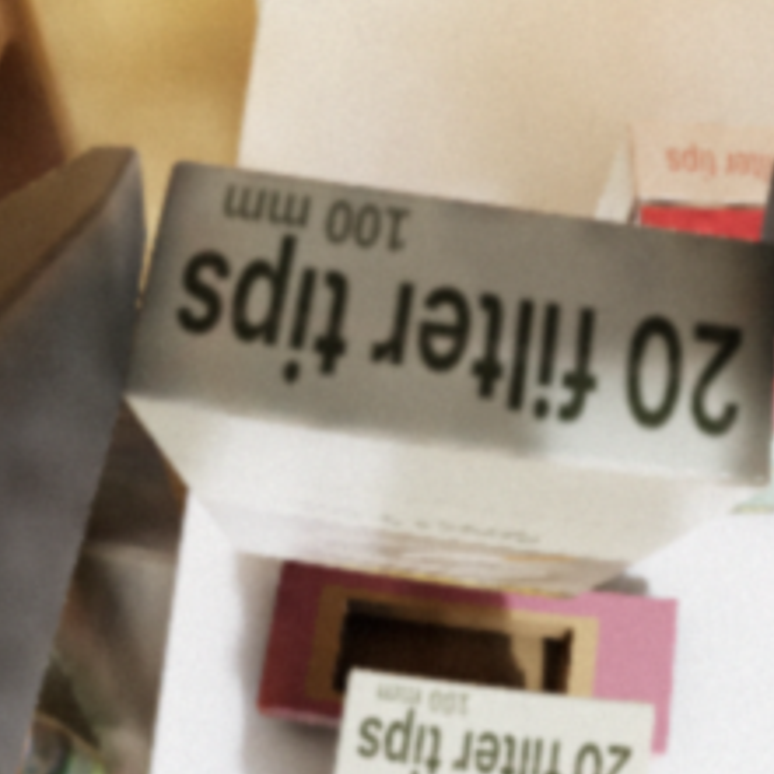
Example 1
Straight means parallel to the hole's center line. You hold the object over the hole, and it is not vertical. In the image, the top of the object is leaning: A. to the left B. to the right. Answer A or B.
A
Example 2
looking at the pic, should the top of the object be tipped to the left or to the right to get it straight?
right
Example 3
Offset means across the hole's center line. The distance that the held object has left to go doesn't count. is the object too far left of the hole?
yes
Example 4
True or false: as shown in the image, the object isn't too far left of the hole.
False
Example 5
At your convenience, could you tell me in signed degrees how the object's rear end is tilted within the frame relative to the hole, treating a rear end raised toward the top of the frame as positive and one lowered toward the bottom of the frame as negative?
-8.1°
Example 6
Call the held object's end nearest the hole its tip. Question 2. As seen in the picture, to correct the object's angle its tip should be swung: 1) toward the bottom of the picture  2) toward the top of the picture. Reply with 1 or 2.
1
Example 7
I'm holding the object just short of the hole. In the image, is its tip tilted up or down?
Up
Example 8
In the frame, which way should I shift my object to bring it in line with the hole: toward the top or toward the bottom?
bottom
